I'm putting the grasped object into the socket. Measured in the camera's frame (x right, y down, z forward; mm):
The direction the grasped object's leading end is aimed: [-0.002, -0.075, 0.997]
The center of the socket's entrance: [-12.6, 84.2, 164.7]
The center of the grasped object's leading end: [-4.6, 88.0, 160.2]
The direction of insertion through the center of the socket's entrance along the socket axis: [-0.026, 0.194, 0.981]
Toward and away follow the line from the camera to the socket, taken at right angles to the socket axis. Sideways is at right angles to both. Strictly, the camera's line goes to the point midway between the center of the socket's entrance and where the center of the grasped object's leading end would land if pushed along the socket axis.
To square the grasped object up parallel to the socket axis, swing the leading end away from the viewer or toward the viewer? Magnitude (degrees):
Away, 16 degrees
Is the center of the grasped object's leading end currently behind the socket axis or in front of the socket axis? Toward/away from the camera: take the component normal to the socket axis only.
Behind
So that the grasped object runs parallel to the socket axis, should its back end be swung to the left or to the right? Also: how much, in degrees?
0 degrees
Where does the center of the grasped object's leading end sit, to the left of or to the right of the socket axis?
Right
